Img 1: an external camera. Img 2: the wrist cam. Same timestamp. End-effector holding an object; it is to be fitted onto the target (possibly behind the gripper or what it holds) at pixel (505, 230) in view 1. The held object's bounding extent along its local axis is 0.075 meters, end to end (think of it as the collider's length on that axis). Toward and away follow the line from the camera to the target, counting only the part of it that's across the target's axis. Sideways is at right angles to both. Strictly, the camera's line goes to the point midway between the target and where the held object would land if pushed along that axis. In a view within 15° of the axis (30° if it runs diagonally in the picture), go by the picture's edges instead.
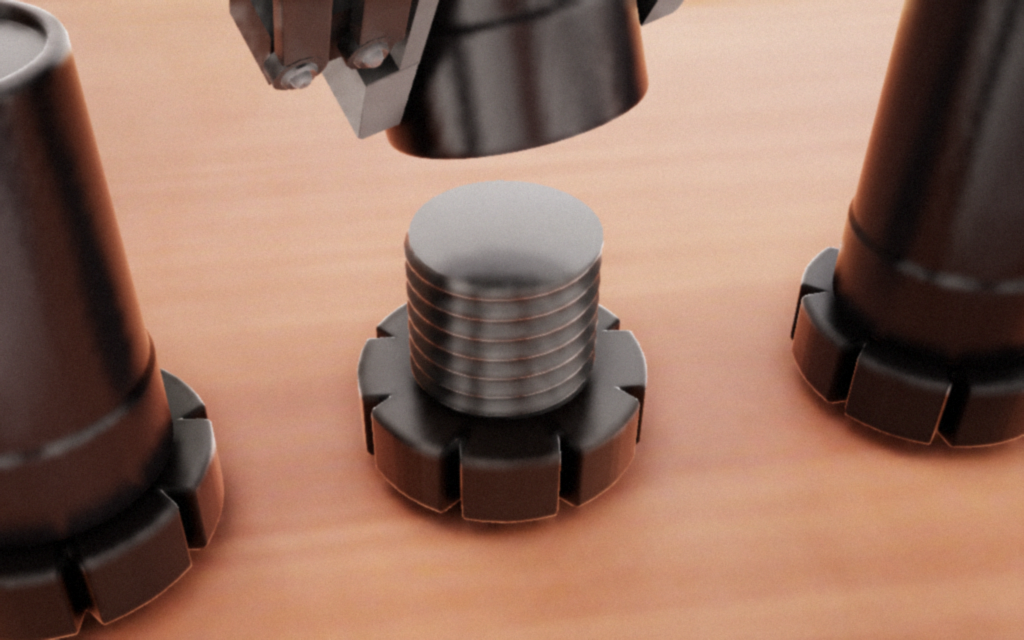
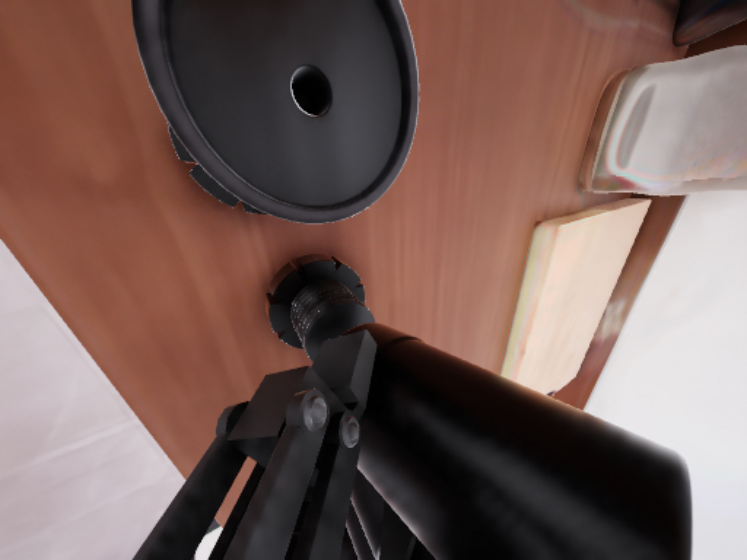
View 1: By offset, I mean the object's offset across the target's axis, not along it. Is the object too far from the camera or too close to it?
Too close to the camera, by 2.3 mm.
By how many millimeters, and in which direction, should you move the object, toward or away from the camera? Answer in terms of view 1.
2.3 mm away from the camera
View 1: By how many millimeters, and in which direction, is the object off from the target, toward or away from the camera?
2.3 mm toward the camera
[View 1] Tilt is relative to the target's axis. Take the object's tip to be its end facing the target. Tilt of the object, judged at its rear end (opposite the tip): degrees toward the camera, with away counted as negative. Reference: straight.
-9.8°
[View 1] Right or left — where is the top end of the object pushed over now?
It is pushed over to the left.
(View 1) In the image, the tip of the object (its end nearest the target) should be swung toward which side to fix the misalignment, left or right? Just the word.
left
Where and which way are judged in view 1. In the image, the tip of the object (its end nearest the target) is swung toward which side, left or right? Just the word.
right
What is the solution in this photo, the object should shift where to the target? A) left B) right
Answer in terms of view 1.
A
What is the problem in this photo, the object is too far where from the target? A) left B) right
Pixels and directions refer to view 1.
B
